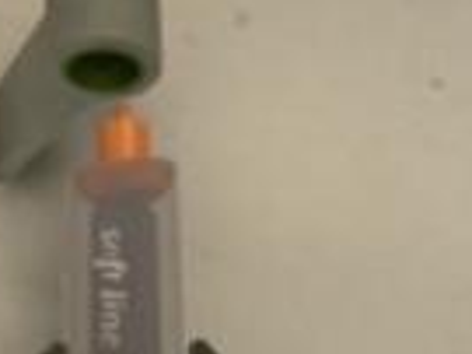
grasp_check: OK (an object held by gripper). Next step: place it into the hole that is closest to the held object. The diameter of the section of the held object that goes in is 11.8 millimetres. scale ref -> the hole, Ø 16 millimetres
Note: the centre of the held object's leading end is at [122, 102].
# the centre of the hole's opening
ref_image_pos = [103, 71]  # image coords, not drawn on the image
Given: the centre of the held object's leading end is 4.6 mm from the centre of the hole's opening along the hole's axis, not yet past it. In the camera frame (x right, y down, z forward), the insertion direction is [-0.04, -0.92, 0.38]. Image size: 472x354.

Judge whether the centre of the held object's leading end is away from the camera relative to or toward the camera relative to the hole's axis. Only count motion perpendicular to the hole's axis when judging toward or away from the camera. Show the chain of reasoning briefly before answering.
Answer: Leading end at [122, 102], hole at [103, 71]
Gap along the axis ≈ 4.6 mm
Pushed straight in, it lands at [122, 84]
Its miss has a component of 13.6 px away from the camera
Scale that way ≈ 2.35 px/mm
Offset = 13.6 / 2.35 = 5.8 mm
Final answer: away
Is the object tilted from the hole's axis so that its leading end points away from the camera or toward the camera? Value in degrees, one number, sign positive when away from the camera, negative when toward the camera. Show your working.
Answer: If it were straight, the object would be seen about 60° from end-on
It's seen about 62° from end-on
Its back end leans 62 - 60 = 2° away from the camera, so its leading end points toward the camera
Final answer: -2
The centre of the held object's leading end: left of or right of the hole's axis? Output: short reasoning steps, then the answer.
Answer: Leading end at [122, 102], hole at [103, 71]
Gap along the axis ≈ 4.6 mm
Pushed straight in, it lands at [122, 84]
Its miss has a component of 18.3 px right
Scale that way ≈ 4.41 px/mm
Offset = 18.3 / 4.41 = 4.1 mm
Final answer: right
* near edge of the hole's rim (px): [102, 50]
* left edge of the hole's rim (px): [66, 71]
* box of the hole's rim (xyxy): [67, 50, 139, 89]
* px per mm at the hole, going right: 4.5
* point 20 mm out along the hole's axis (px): [104, 152]
